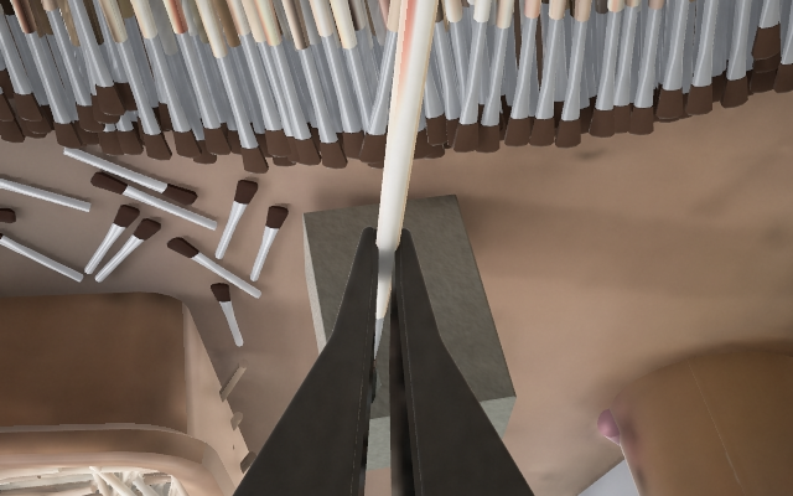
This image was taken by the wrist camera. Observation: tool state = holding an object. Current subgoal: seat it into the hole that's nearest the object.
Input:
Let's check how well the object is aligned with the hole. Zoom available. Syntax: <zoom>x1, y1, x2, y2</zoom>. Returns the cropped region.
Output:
<zoom>310, 310, 440, 440</zoom>
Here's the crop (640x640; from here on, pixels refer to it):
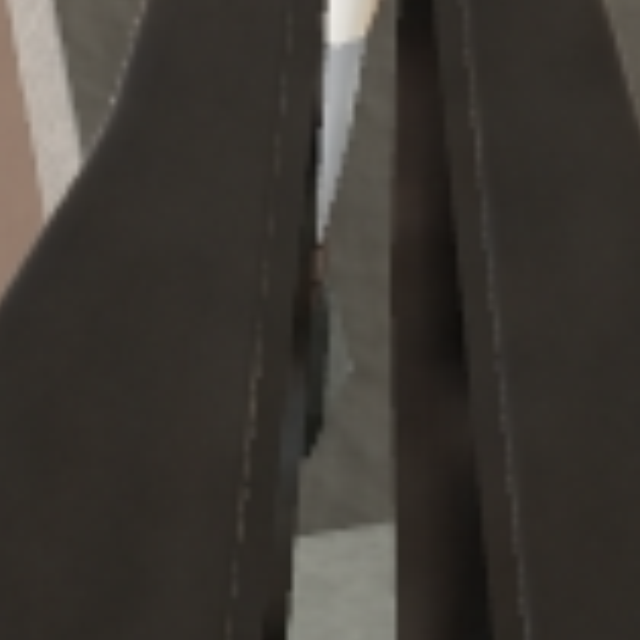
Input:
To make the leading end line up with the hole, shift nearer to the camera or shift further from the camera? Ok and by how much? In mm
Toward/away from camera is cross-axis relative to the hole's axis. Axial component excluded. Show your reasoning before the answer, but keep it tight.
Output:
Leading end at x=305, y=259, hole at x=290, y=372
Gap along the axis ≈ 8.2 mm
Pushed straight in, it lands at x=300, y=331
Its miss has a component of 41.2 px further from the camera
Scale that way ≈ 16.4 px/mm
Offset = 41.2 / 16.4 = 2.5 mm
Final answer: 2.5 mm nearer
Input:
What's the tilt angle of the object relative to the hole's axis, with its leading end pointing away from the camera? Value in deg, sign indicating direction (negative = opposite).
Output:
13
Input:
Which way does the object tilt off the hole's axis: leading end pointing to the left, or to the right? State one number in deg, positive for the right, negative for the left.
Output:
-1
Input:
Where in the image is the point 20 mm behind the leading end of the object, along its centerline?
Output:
x=320, y=147
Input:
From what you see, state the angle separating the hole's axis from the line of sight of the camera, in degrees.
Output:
27
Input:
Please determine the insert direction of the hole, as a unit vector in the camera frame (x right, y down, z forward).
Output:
[-0.05, 0.58, 0.81]
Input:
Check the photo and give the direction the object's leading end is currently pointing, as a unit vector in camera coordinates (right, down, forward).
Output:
[-0.06, 0.39, 0.92]
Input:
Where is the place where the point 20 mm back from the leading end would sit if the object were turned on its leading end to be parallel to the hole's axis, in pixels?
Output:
x=317, y=66
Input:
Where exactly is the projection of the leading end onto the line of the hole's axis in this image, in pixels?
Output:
x=295, y=300
